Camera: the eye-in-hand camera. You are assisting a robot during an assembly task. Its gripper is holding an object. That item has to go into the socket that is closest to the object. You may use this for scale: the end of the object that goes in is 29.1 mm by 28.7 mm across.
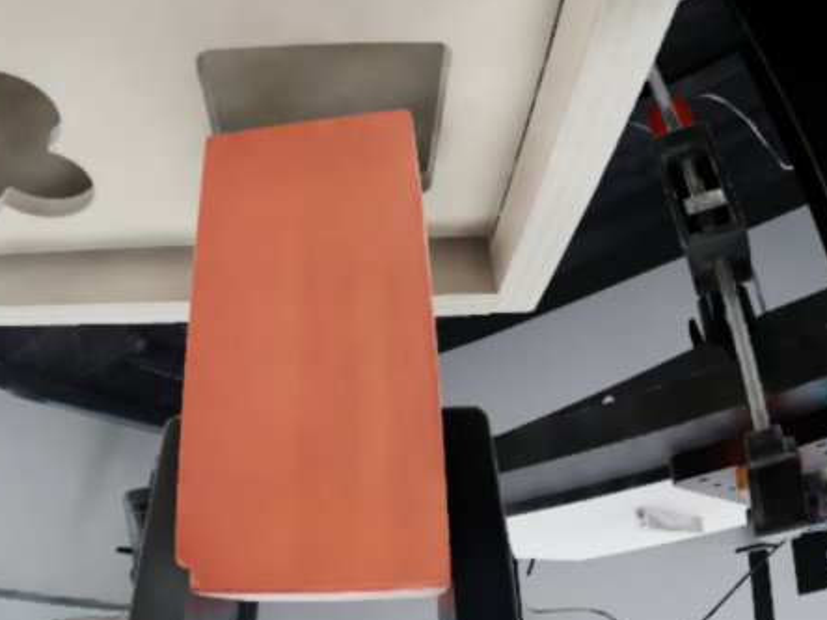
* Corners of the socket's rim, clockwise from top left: [193, 51], [452, 43], [429, 193], [229, 198]
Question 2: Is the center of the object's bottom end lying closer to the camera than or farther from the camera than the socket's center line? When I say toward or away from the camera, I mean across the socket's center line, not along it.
Farther
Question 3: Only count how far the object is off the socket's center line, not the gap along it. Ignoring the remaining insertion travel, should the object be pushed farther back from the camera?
No.
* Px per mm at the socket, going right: 6.6
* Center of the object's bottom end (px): [324, 178]
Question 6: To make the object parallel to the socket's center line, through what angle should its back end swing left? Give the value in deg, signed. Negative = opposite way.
0.5
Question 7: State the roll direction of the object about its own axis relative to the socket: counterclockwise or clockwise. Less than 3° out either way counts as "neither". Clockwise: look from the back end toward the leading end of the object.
Counterclockwise
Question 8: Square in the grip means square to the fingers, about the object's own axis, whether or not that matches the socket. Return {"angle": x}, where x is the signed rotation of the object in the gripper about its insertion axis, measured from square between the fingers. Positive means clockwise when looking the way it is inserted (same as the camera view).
{"angle": -6.5}
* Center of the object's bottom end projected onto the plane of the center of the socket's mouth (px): [323, 146]
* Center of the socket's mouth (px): [326, 129]
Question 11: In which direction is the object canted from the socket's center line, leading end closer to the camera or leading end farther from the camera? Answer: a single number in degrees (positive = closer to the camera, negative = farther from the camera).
0.6
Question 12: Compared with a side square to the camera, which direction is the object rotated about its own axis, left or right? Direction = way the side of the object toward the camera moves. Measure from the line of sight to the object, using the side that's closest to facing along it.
Left
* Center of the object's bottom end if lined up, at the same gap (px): [327, 162]
